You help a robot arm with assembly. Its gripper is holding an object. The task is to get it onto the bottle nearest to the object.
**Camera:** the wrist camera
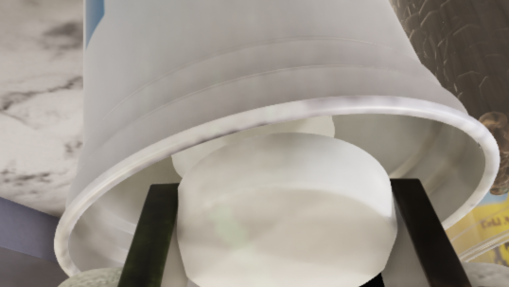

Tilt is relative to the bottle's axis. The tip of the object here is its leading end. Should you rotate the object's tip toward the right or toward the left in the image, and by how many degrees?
Toward the left, 8°
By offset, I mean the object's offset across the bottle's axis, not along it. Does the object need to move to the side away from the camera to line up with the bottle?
Yes
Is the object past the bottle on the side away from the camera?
No
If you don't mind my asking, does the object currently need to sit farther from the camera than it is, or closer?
farther
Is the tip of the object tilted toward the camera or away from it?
away
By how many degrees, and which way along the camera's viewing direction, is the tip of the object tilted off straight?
13° away from the camera
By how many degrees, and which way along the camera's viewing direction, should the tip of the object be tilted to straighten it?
13° toward the camera
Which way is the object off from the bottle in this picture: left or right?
right
